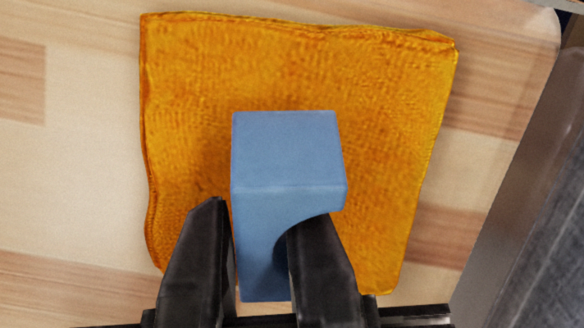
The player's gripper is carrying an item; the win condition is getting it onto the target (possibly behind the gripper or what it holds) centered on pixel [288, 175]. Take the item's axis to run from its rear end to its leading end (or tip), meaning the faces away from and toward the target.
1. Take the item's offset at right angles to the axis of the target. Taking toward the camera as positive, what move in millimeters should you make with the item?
-8 mm
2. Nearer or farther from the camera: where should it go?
farther
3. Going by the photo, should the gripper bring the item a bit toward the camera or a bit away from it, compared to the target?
A bit away from the camera, 8 mm.
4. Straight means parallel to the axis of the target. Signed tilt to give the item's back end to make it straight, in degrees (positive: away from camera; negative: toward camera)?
-23°
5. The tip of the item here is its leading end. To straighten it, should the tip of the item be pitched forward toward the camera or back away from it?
The tip should be pitched back away from the camera.
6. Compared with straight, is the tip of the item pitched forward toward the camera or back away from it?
The tip is pitched forward toward the camera.
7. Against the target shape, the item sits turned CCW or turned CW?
CCW
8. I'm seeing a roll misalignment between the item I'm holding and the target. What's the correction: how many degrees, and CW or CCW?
4° CW
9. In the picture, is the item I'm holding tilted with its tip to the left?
Yes
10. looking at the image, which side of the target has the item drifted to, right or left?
left
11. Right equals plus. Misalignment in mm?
-2 mm
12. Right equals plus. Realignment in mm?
2 mm
